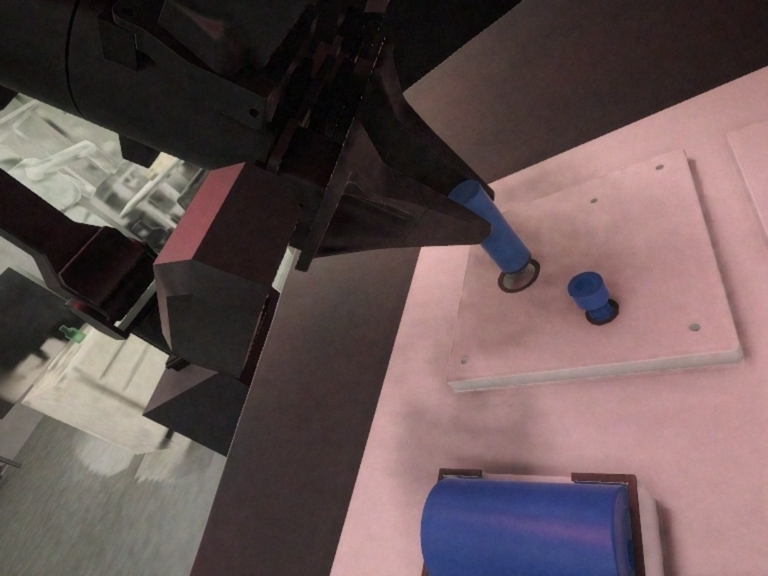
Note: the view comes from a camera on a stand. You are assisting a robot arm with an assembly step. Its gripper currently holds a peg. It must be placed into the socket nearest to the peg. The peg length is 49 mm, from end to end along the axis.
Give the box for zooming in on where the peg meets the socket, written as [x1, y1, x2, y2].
[400, 150, 580, 330]
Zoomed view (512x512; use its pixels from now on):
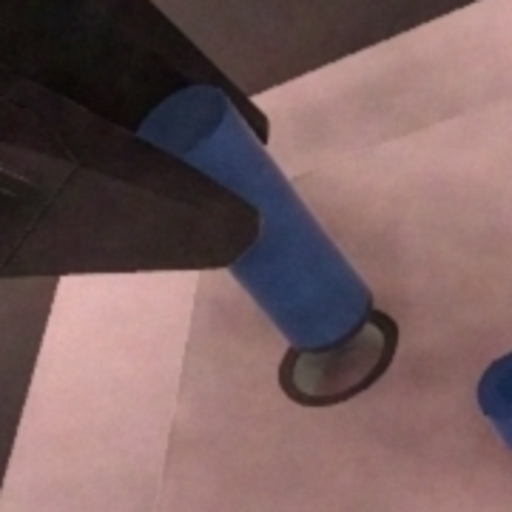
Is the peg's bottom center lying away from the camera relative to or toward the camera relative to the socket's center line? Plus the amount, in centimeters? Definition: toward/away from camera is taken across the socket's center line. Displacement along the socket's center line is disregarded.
toward, 0.08 cm
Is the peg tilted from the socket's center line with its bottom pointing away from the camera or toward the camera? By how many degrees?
away, 4°
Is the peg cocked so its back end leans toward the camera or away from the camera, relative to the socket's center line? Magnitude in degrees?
toward, 4°
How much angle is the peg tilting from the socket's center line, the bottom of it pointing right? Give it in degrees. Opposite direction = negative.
2
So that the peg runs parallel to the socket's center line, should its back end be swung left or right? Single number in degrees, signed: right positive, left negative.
2
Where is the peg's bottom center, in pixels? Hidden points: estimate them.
(329, 316)
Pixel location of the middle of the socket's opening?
(336, 356)
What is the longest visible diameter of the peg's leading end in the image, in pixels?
98 px
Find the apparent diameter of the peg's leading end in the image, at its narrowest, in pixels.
66 px
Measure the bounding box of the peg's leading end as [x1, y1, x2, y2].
[286, 278, 375, 355]
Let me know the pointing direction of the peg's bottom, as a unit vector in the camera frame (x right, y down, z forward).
[0.63, 0.54, 0.56]
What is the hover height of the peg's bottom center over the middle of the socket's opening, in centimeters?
0.90 cm
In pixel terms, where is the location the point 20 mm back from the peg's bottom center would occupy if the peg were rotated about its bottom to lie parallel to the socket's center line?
(273, 238)
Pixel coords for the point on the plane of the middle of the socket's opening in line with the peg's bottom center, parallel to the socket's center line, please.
(353, 349)
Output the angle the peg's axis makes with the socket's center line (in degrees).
5°
